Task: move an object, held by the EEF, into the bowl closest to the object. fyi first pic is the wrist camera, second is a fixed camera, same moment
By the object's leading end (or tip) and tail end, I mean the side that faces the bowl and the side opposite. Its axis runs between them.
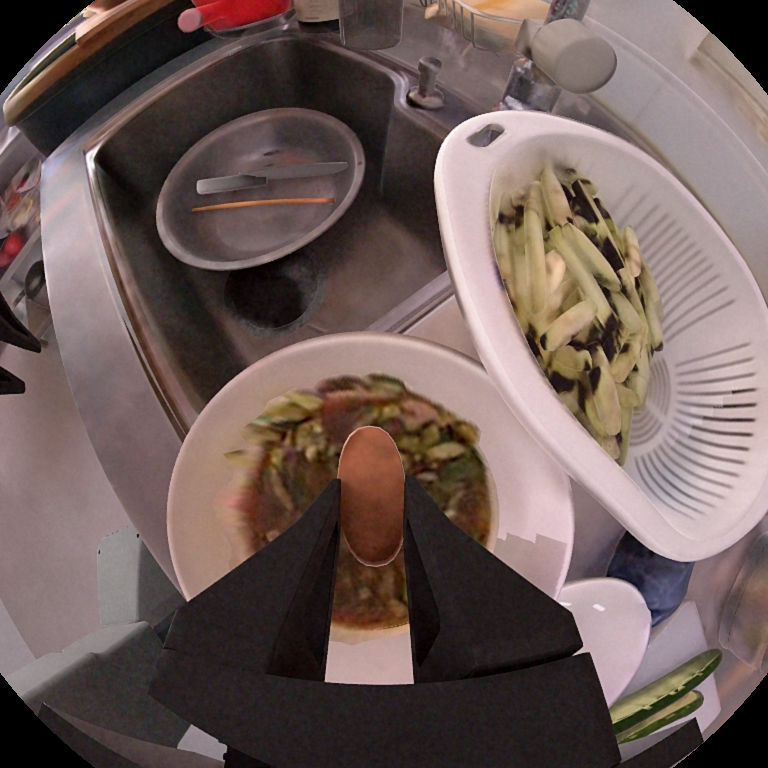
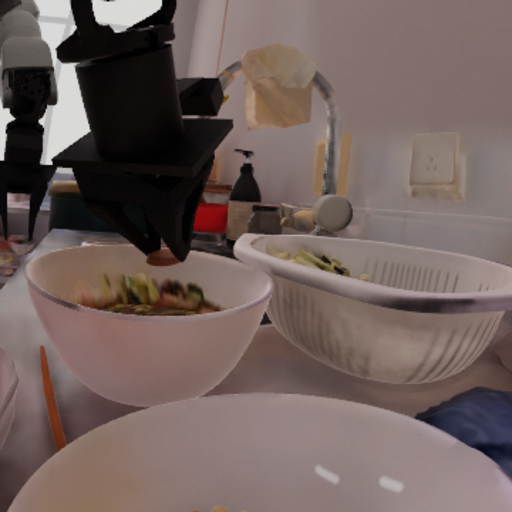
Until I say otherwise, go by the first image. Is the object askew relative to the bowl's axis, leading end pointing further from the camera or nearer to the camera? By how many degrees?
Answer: Further, 1°

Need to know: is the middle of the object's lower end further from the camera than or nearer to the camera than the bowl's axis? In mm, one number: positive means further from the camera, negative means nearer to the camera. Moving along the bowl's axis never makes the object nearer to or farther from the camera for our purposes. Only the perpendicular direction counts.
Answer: -24.9
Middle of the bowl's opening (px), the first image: [367, 560]
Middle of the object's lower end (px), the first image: [372, 501]
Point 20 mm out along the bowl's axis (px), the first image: [365, 581]
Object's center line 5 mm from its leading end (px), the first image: [372, 503]
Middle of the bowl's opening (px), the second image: [149, 269]
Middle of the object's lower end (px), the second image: [167, 260]
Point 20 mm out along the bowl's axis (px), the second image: [150, 242]
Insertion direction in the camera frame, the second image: [-0.09, 1.00, 0.02]
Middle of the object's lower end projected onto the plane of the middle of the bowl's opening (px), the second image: [167, 263]
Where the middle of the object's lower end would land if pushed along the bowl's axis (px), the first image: [372, 499]
